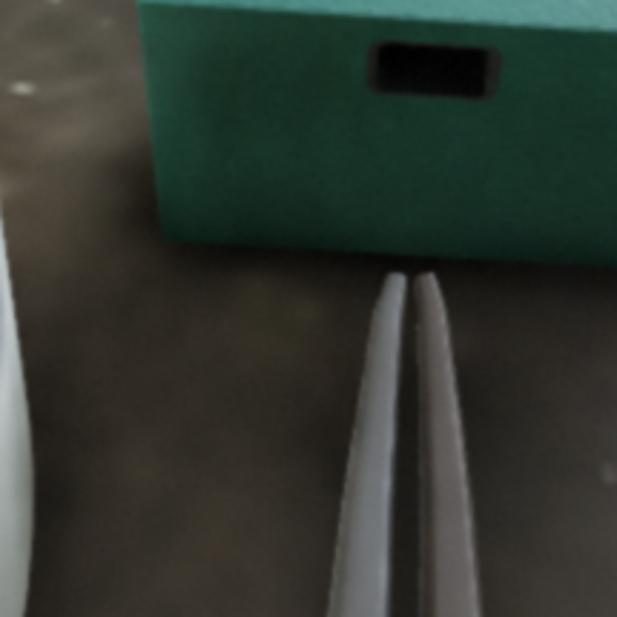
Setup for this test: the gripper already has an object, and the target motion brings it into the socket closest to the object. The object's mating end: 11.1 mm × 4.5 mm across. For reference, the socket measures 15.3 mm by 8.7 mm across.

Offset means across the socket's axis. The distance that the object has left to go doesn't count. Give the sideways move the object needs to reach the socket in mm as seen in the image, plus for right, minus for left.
+2.4 mm

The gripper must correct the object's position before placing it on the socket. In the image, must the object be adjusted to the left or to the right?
To the right

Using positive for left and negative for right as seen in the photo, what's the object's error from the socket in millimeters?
+2.4 mm

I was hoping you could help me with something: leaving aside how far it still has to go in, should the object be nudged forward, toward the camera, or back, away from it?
forward

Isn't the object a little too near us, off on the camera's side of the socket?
No
